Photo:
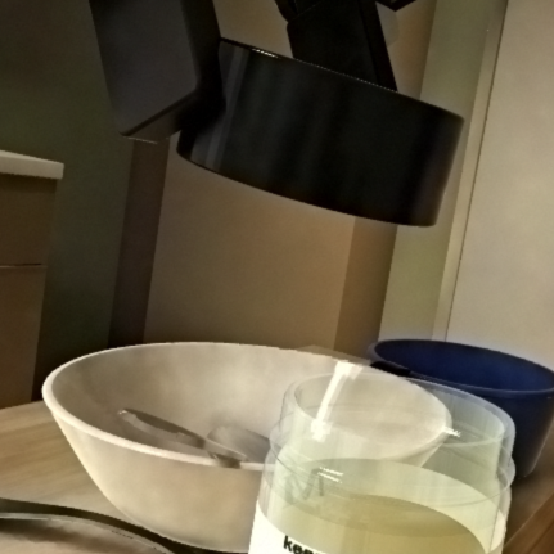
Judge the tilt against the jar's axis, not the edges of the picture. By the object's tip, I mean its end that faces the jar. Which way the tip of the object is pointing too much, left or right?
It points too much to the left.

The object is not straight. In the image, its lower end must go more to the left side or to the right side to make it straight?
right

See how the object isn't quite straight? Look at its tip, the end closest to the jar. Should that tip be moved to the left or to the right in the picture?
Right

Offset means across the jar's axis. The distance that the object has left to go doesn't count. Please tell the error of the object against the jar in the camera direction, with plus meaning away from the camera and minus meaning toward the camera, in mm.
+9 mm

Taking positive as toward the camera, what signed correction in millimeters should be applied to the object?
+9 mm

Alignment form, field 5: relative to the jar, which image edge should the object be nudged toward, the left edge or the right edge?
Right edge

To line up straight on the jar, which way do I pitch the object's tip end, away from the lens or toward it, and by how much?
Toward the lens, 5°

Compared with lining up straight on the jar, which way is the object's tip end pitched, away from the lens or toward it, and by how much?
Away from the lens, 5°

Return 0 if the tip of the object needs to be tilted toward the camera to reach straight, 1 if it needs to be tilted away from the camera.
0
